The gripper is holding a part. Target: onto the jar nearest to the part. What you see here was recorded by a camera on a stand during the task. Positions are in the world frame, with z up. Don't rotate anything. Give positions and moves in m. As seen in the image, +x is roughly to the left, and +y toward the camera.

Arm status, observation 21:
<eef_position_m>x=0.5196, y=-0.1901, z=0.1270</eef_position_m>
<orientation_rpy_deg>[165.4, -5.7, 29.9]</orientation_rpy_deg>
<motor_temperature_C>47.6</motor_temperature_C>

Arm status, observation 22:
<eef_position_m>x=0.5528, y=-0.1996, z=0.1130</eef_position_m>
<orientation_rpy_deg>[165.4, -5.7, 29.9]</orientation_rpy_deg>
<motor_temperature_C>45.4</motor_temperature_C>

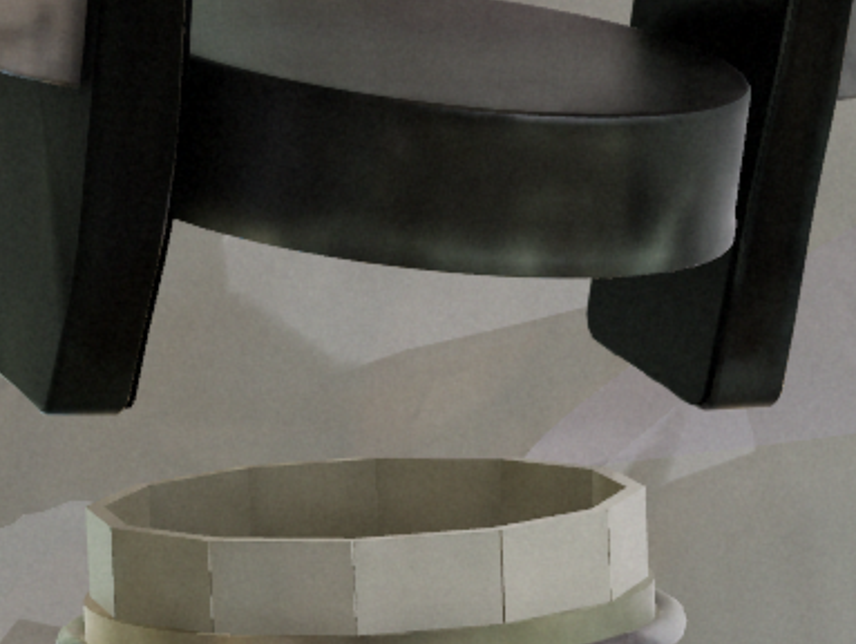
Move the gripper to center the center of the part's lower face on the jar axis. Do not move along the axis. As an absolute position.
x=0.5578, y=-0.2029, z=0.1130
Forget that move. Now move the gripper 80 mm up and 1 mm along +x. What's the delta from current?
x=0.0010, y=0.0000, z=0.0800
